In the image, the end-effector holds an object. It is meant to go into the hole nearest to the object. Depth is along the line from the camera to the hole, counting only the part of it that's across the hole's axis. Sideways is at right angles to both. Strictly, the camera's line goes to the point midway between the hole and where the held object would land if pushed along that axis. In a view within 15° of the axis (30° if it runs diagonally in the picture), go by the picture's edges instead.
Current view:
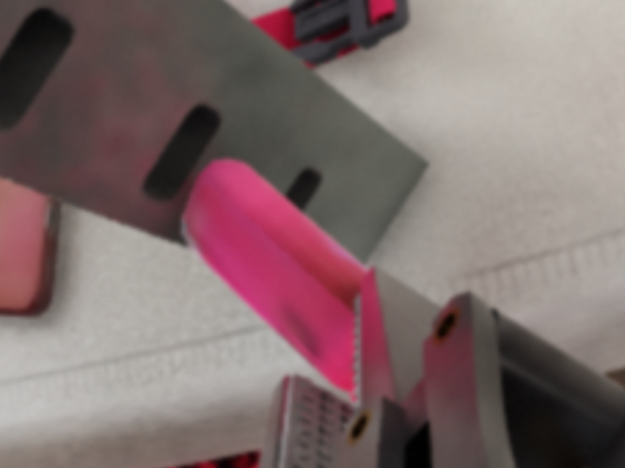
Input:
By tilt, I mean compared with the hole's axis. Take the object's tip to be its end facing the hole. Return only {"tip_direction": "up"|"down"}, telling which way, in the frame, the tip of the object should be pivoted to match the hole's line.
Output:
{"tip_direction": "down"}

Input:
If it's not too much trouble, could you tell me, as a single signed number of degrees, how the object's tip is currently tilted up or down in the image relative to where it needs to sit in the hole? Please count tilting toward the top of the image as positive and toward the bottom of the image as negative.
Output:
+5°

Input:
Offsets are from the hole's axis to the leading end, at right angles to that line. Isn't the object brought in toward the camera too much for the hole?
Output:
No

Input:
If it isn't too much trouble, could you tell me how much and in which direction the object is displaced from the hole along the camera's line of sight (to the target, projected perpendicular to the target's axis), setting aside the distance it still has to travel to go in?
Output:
9.0 mm away from the camera

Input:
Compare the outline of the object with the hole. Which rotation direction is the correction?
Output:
Clockwise

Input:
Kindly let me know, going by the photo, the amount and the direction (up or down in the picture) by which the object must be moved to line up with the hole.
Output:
Up, 4.2 mm

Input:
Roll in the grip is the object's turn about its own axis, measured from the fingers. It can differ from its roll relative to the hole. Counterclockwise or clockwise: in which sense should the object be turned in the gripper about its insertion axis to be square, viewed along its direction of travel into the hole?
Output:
Clockwise

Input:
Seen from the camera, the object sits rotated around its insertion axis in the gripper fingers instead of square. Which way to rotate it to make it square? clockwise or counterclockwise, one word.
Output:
clockwise

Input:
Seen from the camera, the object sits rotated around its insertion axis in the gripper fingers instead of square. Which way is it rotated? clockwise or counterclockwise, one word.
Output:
counterclockwise
